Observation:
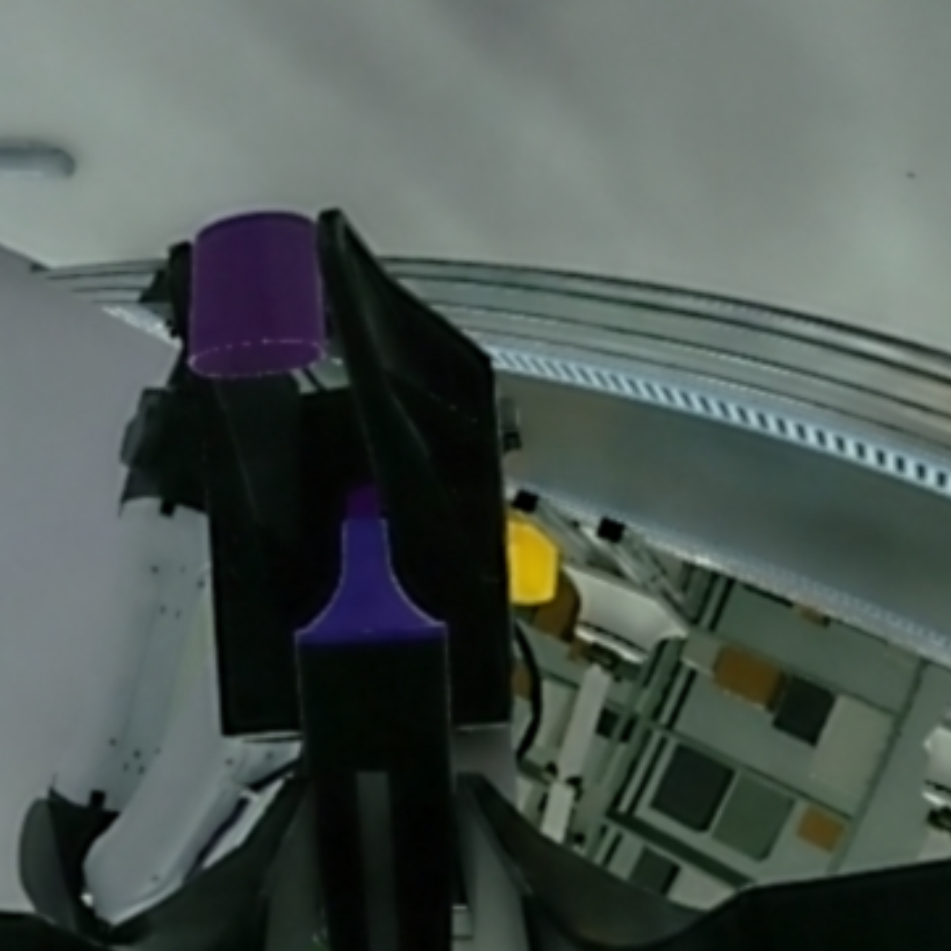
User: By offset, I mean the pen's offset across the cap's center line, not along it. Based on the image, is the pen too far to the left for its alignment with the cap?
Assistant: No
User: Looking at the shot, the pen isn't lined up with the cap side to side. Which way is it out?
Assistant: Right
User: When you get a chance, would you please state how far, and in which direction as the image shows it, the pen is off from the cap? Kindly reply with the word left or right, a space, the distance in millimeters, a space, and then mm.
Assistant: right 19 mm
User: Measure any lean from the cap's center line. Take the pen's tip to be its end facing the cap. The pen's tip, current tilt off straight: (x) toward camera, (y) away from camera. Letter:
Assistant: x
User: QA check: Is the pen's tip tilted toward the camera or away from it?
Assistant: The tip is tilted 8.3° toward the camera.
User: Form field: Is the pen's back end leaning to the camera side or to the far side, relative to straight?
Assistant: The back end leans 8.3° to the far side.
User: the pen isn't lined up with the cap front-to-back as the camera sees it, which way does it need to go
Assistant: back, away from the camera
